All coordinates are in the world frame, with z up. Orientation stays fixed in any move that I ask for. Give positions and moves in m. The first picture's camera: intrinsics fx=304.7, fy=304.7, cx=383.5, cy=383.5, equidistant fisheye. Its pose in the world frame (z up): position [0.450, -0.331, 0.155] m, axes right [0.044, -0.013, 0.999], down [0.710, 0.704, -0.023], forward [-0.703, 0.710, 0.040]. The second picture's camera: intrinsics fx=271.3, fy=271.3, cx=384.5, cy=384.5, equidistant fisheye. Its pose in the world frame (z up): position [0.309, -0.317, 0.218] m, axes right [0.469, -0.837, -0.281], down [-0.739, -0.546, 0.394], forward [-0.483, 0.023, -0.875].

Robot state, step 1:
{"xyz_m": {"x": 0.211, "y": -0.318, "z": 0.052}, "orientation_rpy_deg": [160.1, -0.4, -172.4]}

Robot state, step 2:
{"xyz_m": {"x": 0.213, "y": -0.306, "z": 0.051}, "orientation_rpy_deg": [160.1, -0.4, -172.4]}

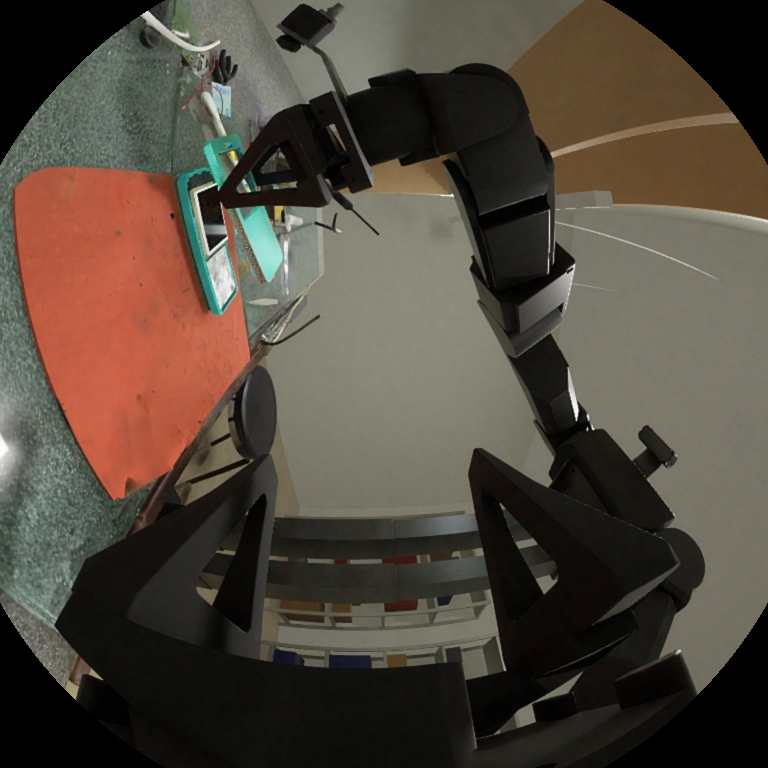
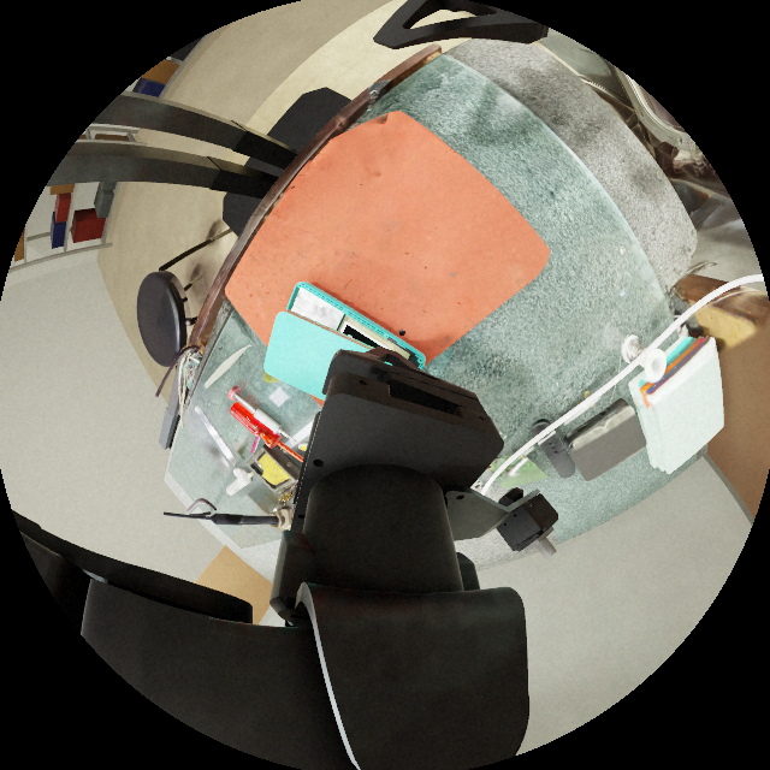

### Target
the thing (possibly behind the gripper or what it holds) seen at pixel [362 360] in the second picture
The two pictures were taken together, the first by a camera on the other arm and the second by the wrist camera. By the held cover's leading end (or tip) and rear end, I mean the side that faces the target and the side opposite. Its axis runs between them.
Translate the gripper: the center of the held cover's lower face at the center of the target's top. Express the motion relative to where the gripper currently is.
{"x": -0.001, "y": 0.000, "z": -0.027}
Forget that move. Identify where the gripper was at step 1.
{"x": 0.211, "y": -0.318, "z": 0.052}
